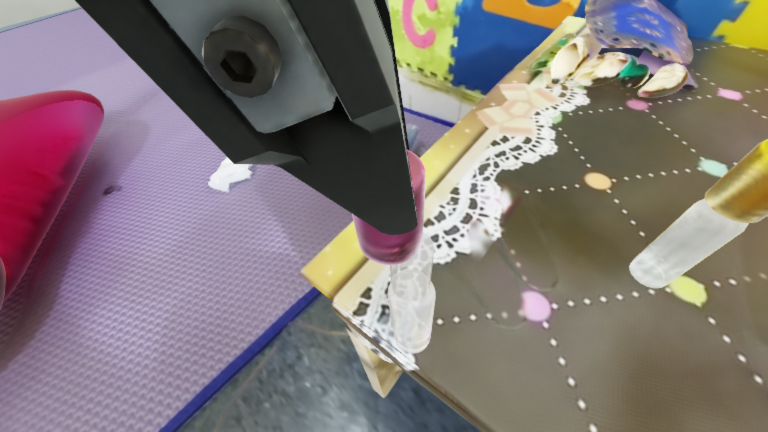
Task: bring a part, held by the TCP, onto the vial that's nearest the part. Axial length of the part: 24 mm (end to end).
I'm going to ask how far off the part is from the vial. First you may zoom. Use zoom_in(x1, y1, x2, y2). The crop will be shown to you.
zoom_in(310, 150, 450, 290)
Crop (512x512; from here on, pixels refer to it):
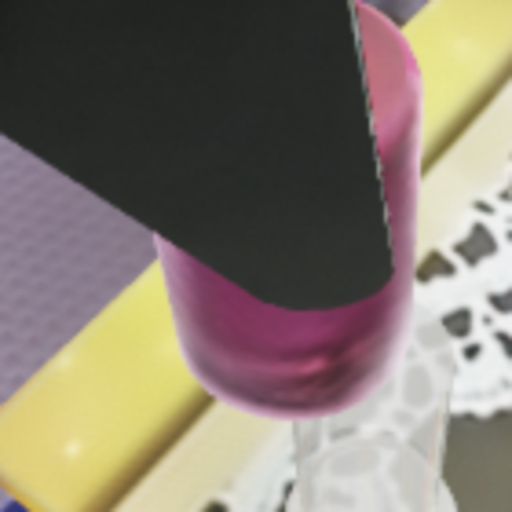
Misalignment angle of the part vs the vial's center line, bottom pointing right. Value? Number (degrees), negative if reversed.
0
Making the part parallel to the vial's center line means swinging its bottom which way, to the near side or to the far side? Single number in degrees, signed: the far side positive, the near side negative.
2
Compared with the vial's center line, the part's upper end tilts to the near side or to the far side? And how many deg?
far side, 2 degrees
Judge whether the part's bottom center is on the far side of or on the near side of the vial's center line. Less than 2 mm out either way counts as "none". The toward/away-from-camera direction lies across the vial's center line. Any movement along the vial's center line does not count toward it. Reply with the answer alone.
none
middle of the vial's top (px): [369, 356]
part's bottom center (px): [293, 319]
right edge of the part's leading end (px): [412, 316]
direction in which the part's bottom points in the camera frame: [0.06, 0.65, 0.76]
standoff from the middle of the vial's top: 4.5 mm
